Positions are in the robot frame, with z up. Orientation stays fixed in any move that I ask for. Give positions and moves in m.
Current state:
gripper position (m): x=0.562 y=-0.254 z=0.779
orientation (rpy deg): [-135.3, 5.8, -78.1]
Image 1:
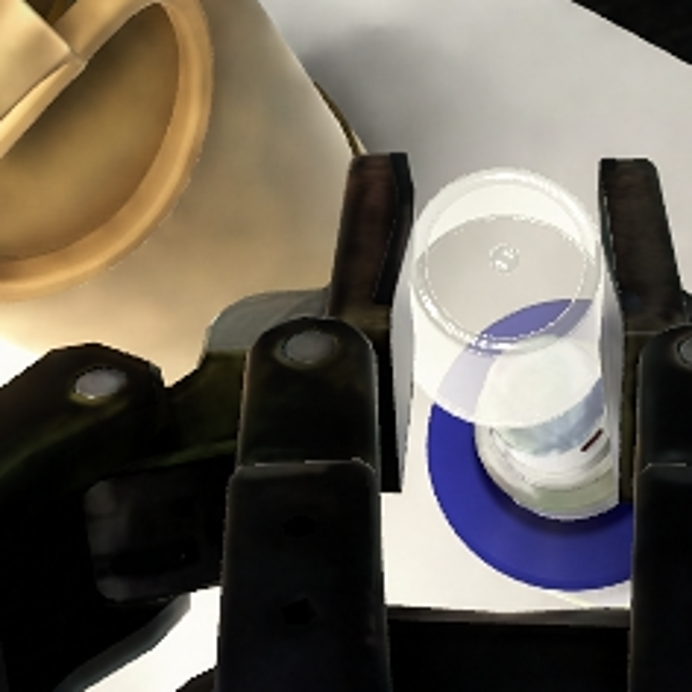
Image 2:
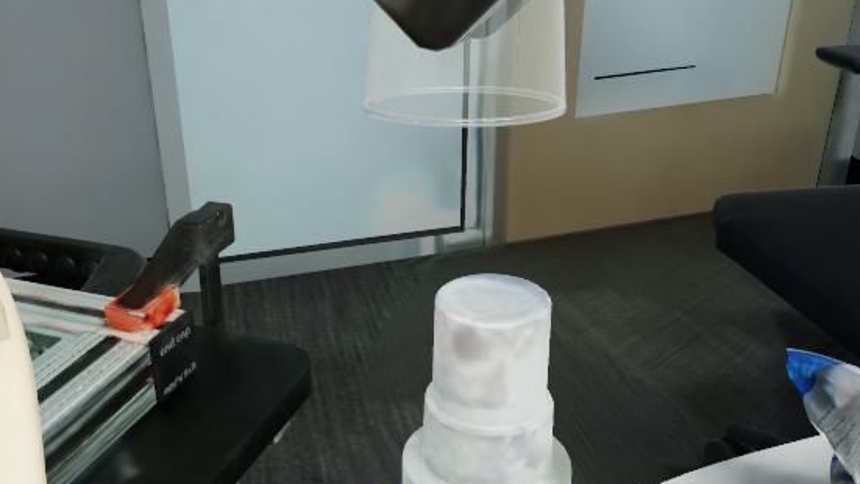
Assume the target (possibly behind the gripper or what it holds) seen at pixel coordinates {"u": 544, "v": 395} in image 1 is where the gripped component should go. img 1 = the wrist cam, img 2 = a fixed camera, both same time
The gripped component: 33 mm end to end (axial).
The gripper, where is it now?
x=0.562 y=-0.254 z=0.779
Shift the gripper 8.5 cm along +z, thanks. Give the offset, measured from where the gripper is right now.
x=0.000 y=0.000 z=0.085
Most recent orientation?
[-135.3, 5.8, -78.1]
